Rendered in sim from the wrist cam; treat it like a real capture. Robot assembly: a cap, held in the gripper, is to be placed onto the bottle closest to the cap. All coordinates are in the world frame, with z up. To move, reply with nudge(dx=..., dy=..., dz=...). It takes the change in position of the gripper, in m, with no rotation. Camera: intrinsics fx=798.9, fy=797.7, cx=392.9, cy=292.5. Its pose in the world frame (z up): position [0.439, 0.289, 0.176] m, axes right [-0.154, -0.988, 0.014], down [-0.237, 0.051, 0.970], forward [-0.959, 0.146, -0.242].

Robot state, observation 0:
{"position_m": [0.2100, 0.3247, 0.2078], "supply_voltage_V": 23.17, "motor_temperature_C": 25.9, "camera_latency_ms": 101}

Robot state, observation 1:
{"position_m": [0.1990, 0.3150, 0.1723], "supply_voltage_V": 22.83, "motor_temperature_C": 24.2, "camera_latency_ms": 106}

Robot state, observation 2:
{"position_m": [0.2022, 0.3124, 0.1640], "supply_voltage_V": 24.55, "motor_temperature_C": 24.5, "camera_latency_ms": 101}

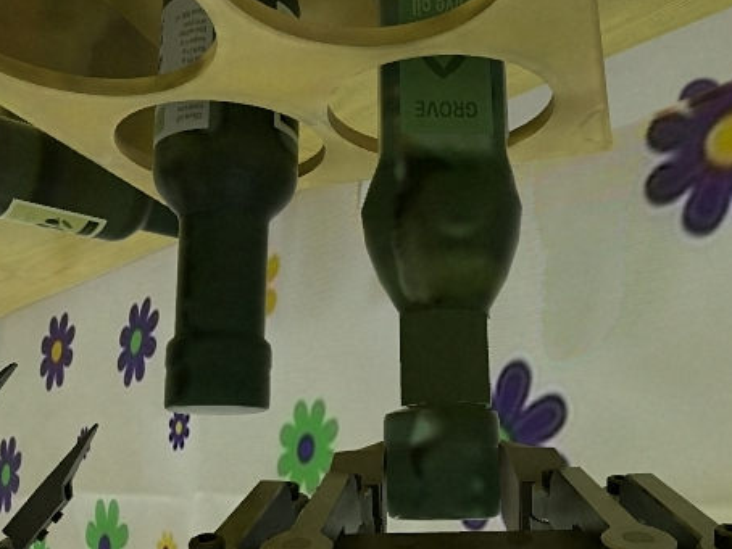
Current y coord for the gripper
0.3124
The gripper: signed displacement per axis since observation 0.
[-0.0078, -0.0123, -0.0438]
